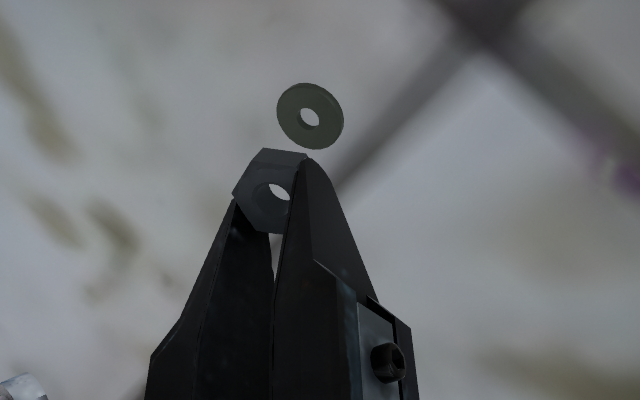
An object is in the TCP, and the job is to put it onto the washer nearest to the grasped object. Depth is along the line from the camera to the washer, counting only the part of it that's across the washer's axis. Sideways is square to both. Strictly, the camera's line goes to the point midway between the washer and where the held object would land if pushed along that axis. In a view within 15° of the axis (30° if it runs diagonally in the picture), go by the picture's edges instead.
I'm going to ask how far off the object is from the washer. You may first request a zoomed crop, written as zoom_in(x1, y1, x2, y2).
zoom_in(230, 40, 440, 250)
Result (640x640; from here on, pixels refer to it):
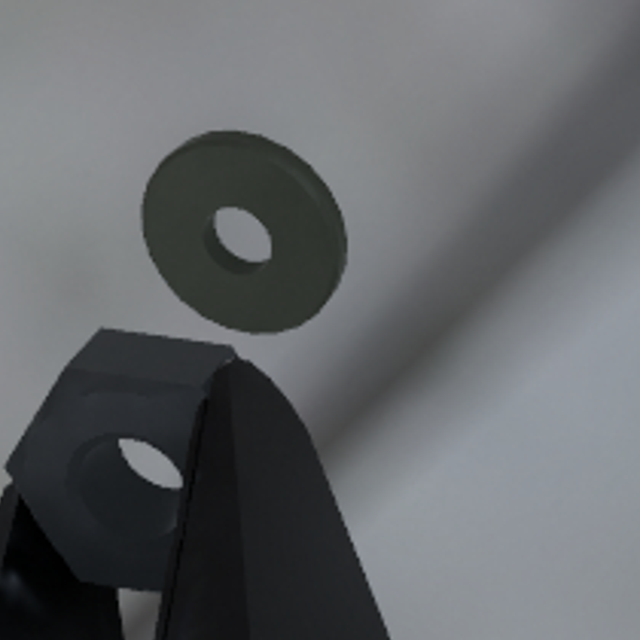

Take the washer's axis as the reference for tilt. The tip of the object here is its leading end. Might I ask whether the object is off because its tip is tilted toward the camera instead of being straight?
No

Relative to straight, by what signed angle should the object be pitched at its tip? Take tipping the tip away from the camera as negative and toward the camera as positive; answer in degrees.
+10°

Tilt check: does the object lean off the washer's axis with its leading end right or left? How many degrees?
Left, 1 deg
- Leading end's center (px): (171, 436)
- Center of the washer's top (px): (236, 241)
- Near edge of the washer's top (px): (294, 171)
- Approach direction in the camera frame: [0.38, -0.55, 0.75]
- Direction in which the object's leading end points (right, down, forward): [0.28, -0.46, 0.85]
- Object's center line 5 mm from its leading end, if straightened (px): (137, 478)
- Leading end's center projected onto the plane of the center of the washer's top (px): (297, 279)
